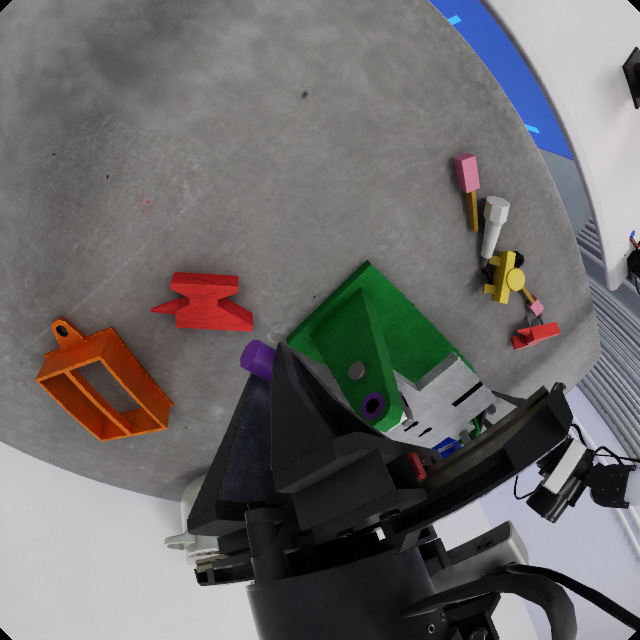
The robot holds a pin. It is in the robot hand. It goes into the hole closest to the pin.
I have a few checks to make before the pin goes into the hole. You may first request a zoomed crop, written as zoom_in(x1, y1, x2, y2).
zoom_in(310, 380, 410, 480)
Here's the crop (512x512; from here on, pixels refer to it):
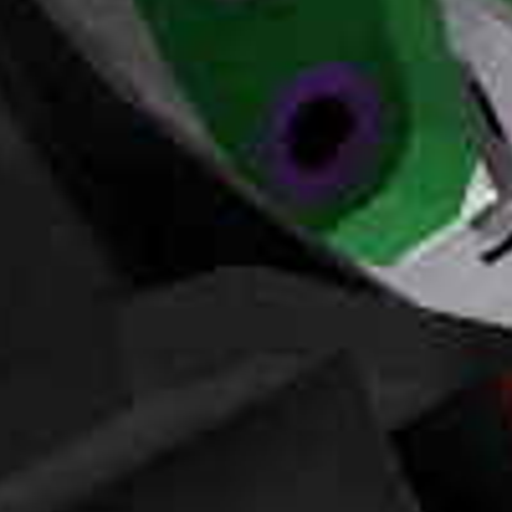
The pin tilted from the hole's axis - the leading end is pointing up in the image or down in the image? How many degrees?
Hard to tell from this view: probably between 8 degrees up and 21 degrees down. A closer look or another angle would help.
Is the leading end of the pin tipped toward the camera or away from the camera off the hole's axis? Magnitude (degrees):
Can't tell exactly from this view: somewhere between 4 degrees toward and 25 degrees away. A closer look or another angle would help.
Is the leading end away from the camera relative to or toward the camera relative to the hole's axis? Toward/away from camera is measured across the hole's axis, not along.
Toward
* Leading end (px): (154, 110)
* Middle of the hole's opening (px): (319, 132)
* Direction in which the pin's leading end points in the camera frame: [0.68, 0.49, 0.55]
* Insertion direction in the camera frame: [0.71, 0.46, 0.54]
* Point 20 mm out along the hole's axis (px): (216, 85)
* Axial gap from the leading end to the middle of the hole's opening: 29.6 mm
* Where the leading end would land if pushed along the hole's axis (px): (316, 179)
